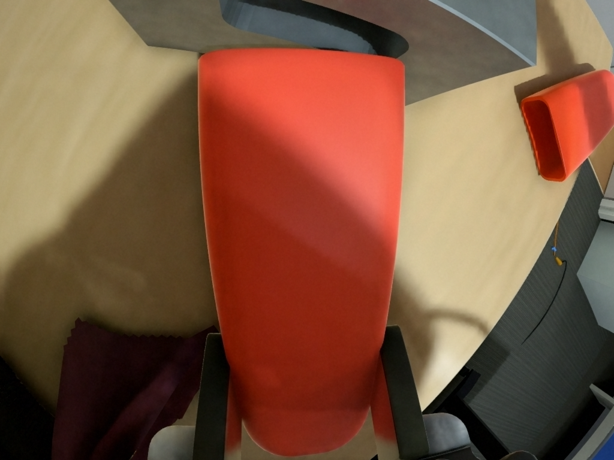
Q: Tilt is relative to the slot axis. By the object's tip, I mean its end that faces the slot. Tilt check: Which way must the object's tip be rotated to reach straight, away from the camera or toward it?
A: The tip must be rotated 6° away from the camera.
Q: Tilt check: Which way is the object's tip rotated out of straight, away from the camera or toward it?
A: The tip is rotated 6° toward the camera.
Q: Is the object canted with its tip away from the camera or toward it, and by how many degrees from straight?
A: Tip toward the camera, 6°
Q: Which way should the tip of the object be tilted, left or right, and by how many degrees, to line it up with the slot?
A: Right, 14 degrees
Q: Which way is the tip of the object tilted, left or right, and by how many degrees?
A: Left, 14 degrees
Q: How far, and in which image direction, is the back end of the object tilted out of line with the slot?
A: 14° to the right
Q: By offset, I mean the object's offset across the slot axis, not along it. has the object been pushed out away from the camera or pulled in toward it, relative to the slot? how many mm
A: pulled in toward the camera, 3.4 mm
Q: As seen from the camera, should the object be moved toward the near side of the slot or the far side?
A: far
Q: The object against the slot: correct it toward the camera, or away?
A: away
